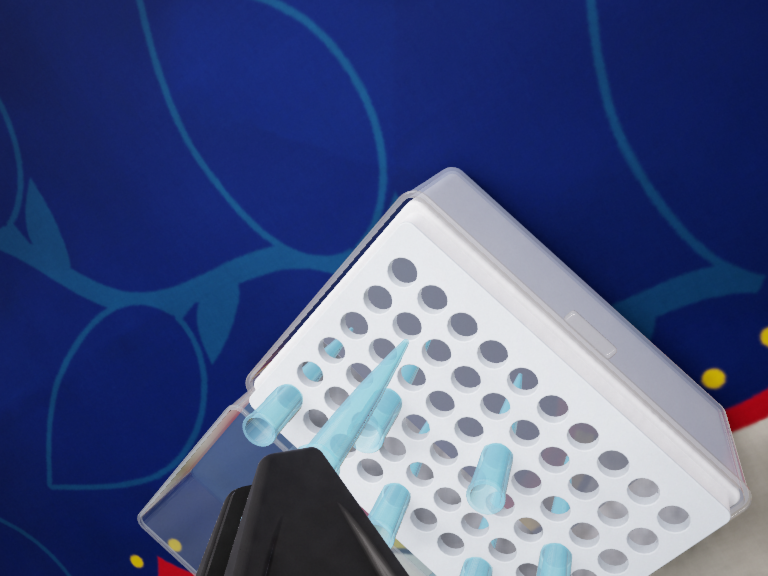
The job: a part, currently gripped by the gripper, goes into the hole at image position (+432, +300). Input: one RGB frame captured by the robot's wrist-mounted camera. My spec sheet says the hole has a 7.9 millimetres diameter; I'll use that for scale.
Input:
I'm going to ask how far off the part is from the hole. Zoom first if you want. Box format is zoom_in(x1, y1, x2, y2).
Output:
zoom_in(330, 240, 510, 420)
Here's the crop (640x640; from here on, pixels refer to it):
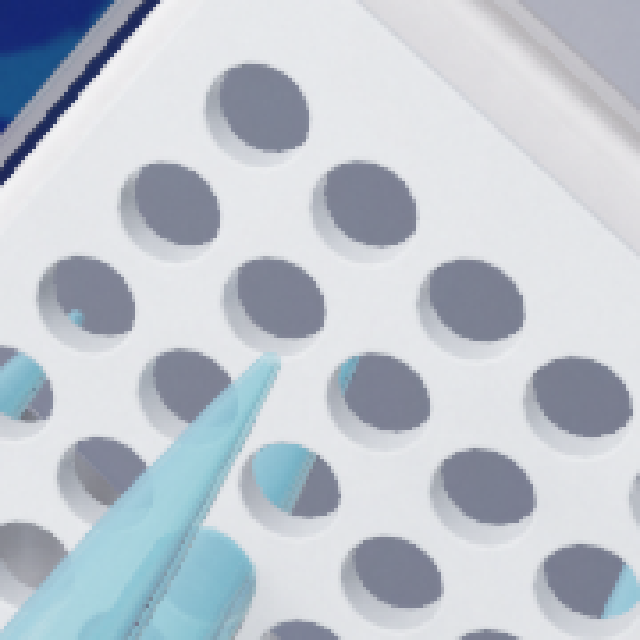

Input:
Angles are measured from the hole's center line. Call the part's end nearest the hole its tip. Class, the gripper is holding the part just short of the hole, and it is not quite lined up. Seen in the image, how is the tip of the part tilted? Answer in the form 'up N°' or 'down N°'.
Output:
up 3°

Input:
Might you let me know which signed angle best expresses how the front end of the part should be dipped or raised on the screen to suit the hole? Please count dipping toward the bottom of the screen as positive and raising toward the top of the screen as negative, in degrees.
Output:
+3°
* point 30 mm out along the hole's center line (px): [247, 372]

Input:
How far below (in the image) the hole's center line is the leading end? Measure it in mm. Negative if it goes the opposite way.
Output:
3.8
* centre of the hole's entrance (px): [363, 214]
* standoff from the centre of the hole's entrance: 19.3 mm
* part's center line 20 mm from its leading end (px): [171, 500]
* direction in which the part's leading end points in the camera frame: [0.33, -0.36, 0.88]

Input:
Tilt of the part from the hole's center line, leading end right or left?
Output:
right

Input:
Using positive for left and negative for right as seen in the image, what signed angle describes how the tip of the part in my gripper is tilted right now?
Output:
-2°
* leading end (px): [271, 361]
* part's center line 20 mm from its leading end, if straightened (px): [180, 488]
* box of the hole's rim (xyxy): [311, 162, 416, 265]
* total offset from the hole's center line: 4.1 mm
